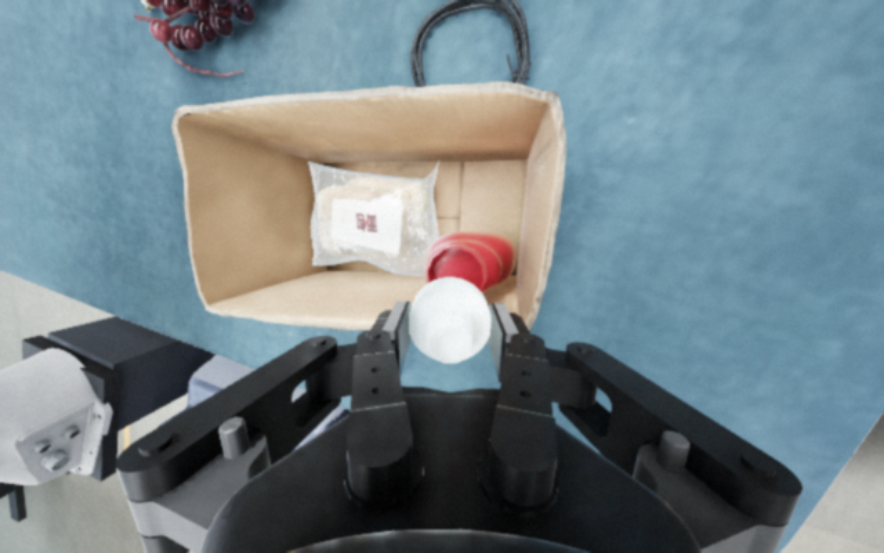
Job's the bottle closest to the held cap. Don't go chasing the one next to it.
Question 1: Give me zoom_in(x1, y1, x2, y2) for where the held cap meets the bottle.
zoom_in(340, 200, 550, 410)
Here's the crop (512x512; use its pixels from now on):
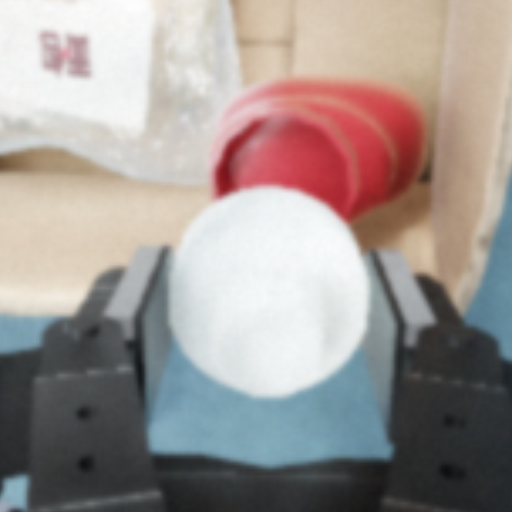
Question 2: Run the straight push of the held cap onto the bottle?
Not yet. Tilt the held cap's rear end 11° left and 4° up in the image, pivoting on its leading end. Shift the held cap 18 mm up in the image. Then push it straight on.
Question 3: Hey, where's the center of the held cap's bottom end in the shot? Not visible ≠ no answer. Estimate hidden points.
(268, 276)
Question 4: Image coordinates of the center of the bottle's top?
(281, 184)
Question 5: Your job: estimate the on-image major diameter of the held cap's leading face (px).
187
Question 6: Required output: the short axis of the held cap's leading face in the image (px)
175
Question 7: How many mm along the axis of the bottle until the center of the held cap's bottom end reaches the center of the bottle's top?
Can't tell exactly from nearly end-on: roughly 7 to 25 mm. A side view would help.
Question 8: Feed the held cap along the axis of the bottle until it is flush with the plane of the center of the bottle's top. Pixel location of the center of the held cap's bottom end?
(280, 257)
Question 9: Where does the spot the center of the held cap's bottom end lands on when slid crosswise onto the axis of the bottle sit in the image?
(268, 197)
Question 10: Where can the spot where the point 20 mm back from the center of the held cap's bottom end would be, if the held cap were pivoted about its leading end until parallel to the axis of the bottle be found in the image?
(249, 307)
